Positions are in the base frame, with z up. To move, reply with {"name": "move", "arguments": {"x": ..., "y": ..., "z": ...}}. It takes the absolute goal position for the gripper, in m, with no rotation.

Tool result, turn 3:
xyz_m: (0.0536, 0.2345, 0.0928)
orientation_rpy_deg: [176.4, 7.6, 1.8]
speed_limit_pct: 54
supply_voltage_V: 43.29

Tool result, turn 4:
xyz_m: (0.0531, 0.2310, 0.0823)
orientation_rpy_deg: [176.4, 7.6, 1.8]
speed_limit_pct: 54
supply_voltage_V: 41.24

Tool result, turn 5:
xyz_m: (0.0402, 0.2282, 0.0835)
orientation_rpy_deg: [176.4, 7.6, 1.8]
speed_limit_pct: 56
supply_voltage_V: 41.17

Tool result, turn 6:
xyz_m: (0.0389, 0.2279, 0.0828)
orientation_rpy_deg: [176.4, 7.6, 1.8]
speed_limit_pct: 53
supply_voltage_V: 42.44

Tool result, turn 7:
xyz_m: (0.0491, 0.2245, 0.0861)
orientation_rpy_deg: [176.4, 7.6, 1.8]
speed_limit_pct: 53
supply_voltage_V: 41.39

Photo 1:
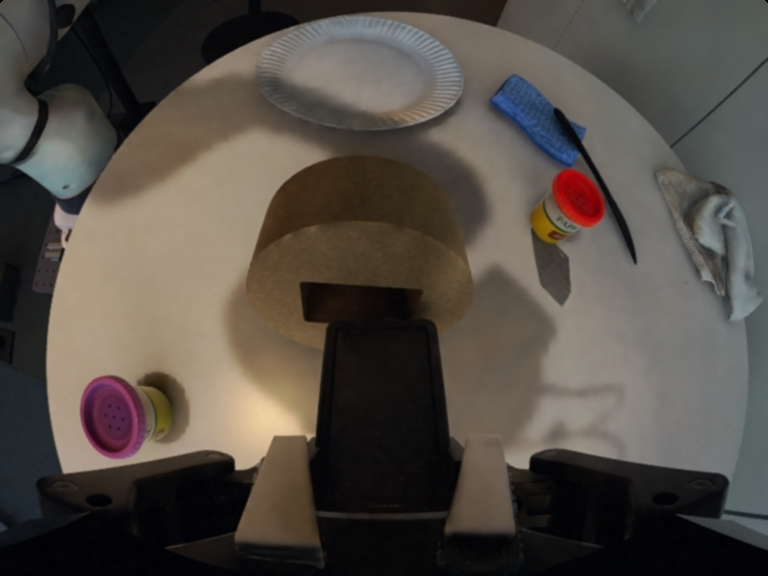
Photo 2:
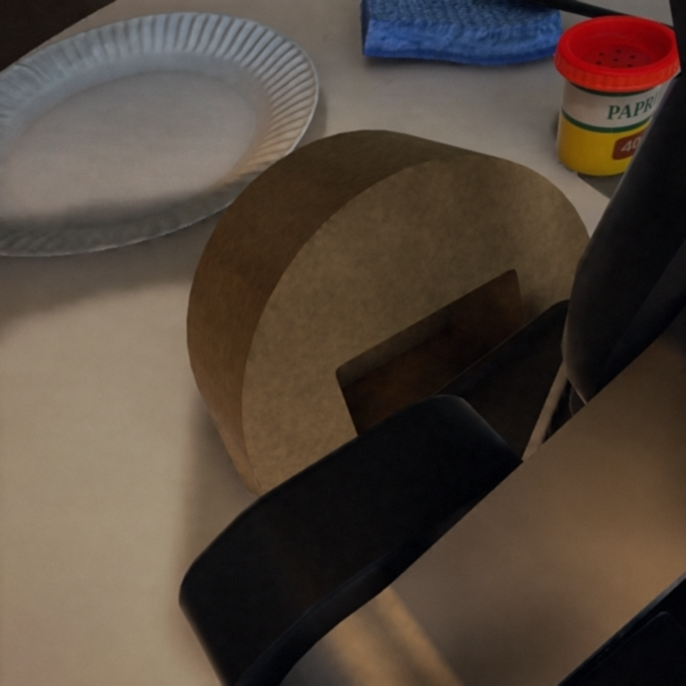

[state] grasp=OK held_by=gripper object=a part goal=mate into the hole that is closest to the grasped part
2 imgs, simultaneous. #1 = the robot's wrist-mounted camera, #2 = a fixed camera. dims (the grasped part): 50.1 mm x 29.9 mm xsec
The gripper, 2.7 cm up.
{"name": "move", "arguments": {"x": 0.0491, "y": 0.2245, "z": 0.1131}}

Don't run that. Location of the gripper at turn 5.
(0.0402, 0.2282, 0.0835)
